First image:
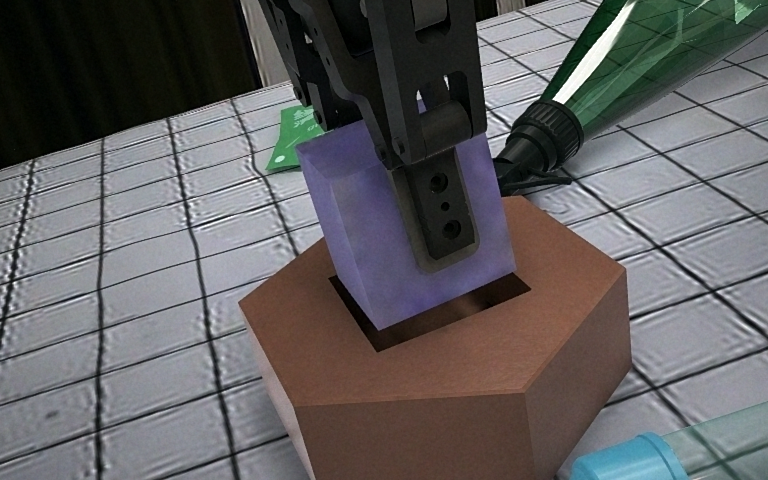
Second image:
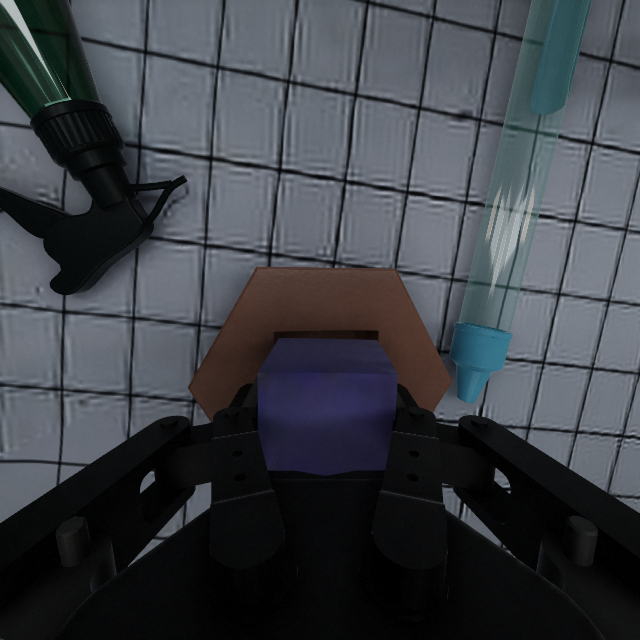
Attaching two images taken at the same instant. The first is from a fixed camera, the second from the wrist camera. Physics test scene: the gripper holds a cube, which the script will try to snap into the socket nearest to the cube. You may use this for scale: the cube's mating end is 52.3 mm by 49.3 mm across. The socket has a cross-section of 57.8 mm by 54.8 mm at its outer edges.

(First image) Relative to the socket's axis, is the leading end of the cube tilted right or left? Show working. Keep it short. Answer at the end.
Leading end at (421, 274)
10 mm back along its center line: (414, 249)
If it were straight, that would be at (416, 250)
The difference has a component of 2.2 px left
At about 2.88 px/mm, that's 2.2 / 2.88 = 0.8 mm
Its back end leans asin(0.8 / 10) = 5° that way, so its leading end points right
Answer: Right

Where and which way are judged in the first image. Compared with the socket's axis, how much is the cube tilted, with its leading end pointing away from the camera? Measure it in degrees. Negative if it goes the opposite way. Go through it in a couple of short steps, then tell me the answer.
If it were straight, the cube would be seen about 58° from end-on
It's seen about 63° from end-on
Its back end leans 63 - 58 = 5° farther from the camera, so its leading end points closer to the camera
Answer: -5
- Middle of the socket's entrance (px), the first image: (423, 284)
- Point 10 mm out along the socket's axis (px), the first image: (418, 260)
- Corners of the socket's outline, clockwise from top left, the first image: (323, 279), (460, 227), (533, 289), (378, 353)
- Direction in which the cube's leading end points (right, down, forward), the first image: [0.26, 0.87, 0.41]
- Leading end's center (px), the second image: (326, 387)
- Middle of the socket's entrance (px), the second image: (326, 384)
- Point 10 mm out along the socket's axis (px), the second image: (328, 391)
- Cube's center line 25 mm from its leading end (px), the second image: (328, 409)
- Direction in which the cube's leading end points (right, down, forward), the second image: [0.00, -0.19, 0.98]
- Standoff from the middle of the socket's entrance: 4.2 mm
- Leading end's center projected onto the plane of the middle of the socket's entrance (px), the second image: (325, 384)
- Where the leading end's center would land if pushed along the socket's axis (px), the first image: (423, 284)

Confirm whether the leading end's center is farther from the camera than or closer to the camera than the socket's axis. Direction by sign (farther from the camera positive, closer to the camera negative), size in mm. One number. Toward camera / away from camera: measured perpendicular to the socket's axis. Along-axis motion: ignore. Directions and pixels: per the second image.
-0.1
